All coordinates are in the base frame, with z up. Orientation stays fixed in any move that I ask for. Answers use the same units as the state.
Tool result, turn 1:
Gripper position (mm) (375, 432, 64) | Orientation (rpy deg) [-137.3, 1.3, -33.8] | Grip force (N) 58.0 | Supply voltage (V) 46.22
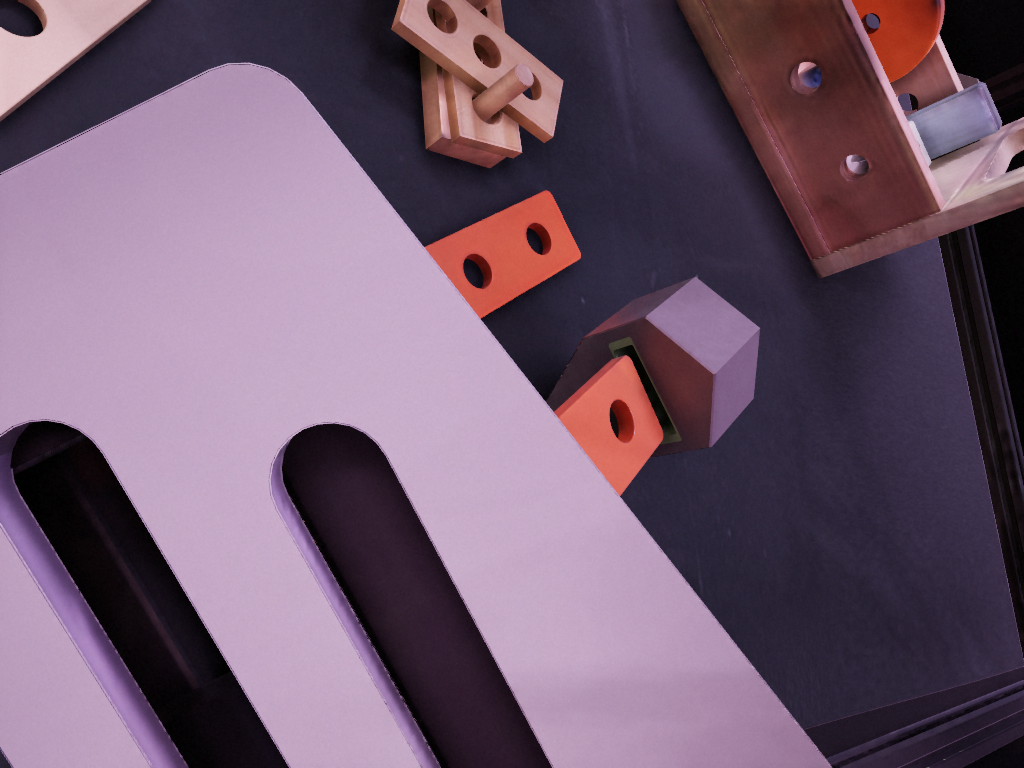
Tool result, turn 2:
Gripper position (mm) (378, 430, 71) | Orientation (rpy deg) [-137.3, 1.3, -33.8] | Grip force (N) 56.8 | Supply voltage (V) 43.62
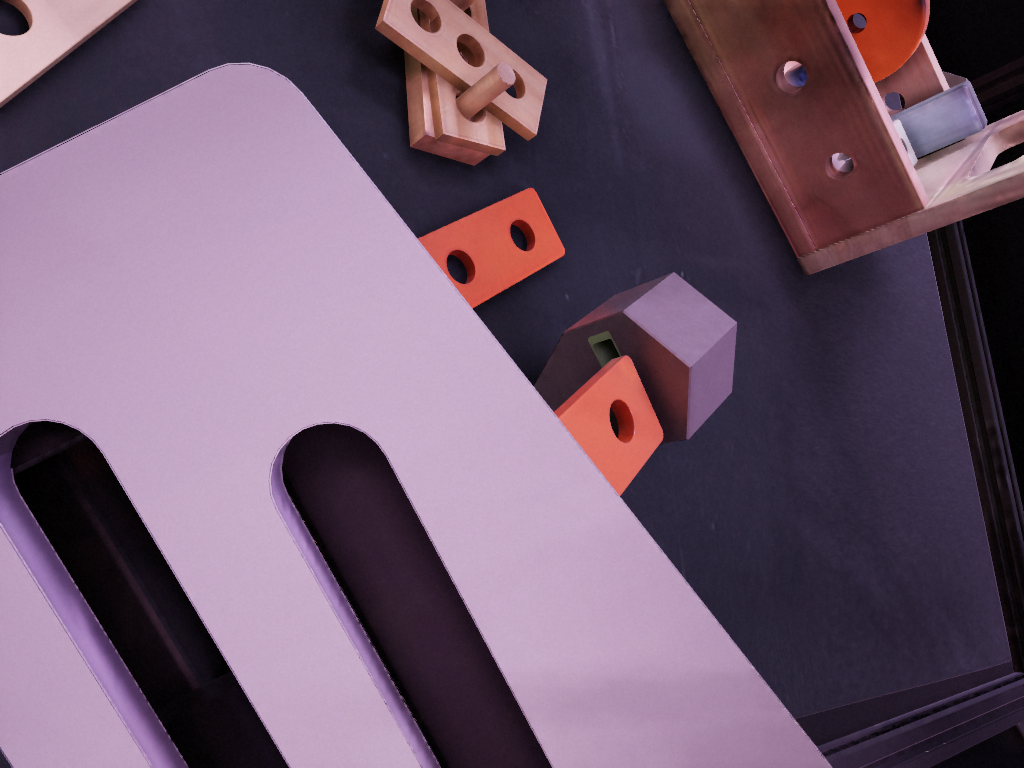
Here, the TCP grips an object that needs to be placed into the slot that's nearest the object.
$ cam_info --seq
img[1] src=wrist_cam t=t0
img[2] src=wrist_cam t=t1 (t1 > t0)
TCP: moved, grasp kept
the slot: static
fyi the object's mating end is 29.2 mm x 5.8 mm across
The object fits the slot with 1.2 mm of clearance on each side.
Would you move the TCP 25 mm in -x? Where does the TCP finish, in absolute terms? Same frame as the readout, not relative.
(353, 430, 71)
